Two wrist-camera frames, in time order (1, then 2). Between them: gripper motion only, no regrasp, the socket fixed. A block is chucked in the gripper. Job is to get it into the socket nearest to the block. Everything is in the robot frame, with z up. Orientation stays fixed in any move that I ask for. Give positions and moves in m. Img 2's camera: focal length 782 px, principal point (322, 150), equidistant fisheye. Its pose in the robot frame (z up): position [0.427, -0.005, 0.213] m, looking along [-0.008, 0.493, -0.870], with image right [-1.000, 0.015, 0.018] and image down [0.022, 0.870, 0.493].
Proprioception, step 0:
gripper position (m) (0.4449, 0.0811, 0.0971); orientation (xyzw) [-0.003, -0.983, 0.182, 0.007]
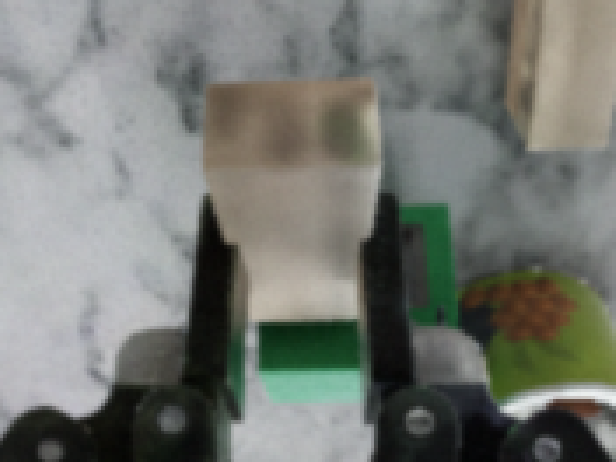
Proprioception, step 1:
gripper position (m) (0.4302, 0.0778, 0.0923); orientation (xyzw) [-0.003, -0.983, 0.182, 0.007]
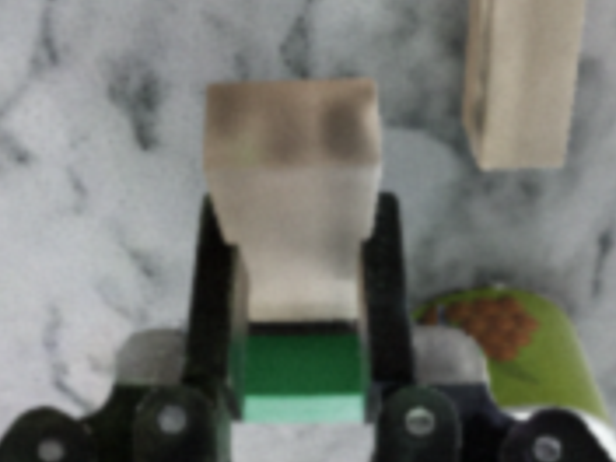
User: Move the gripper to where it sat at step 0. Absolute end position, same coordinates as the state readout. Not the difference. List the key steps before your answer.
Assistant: Now at (0.4302, 0.0778, 0.0923)
Move by (0.0147, 0.0033, 0.0048)
x: 0.4302 + 0.0147 = 0.4449
y: 0.0778 + 0.0033 = 0.0811
z: 0.0923 + 0.0048 = 0.0971
=> (0.4449, 0.0811, 0.0971)
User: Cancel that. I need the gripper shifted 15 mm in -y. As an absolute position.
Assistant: (0.4302, 0.0628, 0.0923)
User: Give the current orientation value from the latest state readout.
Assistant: [-0.003, -0.983, 0.182, 0.007]
